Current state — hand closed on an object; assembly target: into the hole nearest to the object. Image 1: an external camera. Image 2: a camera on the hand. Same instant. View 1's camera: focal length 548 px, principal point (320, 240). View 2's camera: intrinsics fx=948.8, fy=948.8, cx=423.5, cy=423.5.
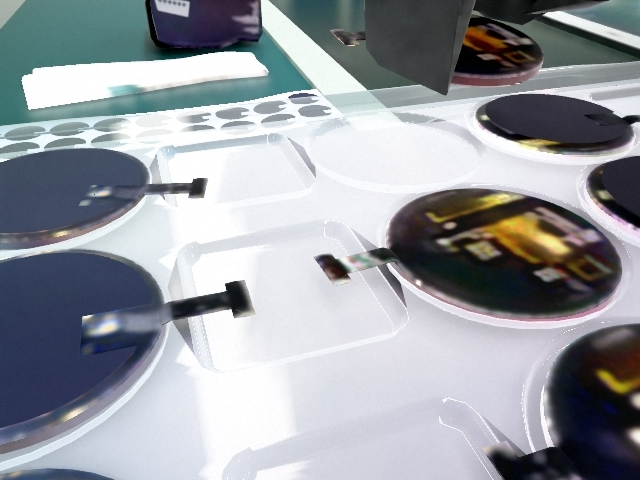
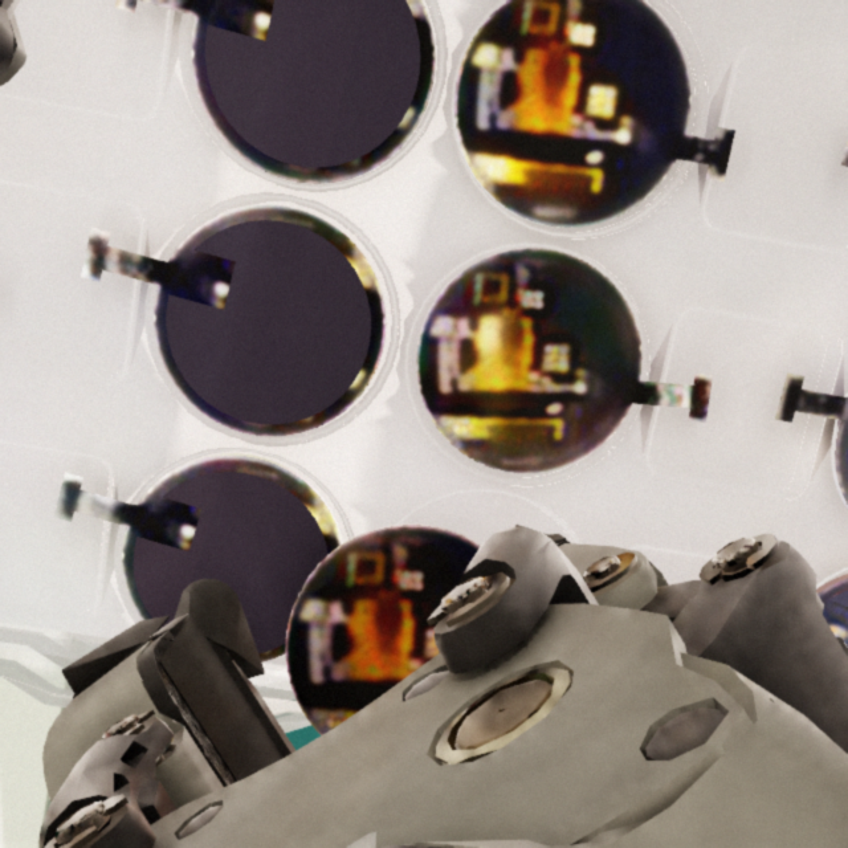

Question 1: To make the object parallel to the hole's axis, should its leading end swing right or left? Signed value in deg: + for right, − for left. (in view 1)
6
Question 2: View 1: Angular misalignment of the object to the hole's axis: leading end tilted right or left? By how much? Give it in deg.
6° left
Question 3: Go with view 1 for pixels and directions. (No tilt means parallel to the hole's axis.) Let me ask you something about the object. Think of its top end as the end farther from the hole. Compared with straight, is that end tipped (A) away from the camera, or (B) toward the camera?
B
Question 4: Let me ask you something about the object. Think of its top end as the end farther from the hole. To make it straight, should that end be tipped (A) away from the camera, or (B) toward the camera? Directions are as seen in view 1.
A
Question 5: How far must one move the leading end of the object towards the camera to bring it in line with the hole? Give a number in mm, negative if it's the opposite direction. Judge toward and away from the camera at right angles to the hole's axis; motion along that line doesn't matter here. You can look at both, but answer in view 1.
8
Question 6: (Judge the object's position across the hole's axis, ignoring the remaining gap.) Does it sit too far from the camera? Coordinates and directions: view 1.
Yes.
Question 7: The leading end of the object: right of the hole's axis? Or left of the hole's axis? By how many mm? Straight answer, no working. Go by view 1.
13 mm right
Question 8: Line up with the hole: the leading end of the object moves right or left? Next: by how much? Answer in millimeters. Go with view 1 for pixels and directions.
13 mm left
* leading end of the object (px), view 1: (451, 49)
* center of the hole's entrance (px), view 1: (394, 143)
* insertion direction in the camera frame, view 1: [0.00, 0.83, 0.55]
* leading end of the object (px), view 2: (410, 645)
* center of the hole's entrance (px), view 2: (479, 602)
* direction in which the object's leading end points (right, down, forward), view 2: [-0.02, -0.04, 1.00]
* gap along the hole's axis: 24 mm
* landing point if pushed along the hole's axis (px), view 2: (407, 597)
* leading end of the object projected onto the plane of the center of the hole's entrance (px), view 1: (440, 135)
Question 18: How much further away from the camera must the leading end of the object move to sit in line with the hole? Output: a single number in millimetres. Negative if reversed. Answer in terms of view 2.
4
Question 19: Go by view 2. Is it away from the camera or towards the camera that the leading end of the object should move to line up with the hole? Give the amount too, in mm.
4 mm away
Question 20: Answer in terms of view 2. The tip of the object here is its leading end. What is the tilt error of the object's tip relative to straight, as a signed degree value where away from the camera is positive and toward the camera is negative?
+9°
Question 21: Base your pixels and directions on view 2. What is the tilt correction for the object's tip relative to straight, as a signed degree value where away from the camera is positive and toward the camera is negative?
-9°
